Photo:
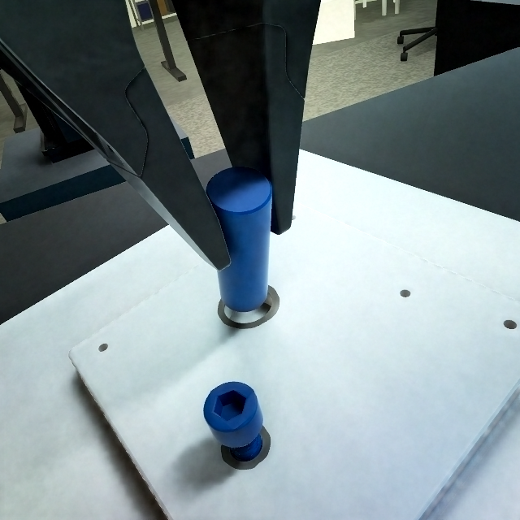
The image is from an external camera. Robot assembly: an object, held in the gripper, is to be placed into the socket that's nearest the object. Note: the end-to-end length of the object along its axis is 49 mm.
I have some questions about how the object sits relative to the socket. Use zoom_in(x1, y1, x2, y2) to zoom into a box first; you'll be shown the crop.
zoom_in(100, 120, 360, 380)
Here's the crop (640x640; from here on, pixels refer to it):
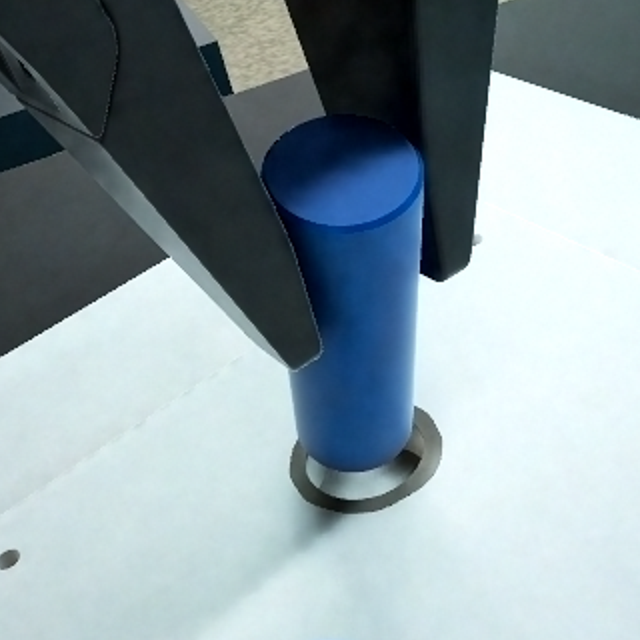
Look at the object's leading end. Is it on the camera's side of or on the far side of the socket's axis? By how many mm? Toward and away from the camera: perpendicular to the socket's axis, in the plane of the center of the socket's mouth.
Far side, 0.2 mm
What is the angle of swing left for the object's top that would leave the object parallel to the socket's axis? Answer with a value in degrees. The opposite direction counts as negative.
7
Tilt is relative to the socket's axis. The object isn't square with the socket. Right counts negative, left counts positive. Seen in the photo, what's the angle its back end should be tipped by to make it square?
7°
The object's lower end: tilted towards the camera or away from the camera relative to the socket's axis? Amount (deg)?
Away, 17°
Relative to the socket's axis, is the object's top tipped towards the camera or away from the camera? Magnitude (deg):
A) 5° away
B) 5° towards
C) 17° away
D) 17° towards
D
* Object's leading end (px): [354, 422]
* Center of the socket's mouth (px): [364, 452]
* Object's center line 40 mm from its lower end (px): [344, 231]
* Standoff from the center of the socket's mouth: 6.0 mm
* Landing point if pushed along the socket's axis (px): [362, 451]
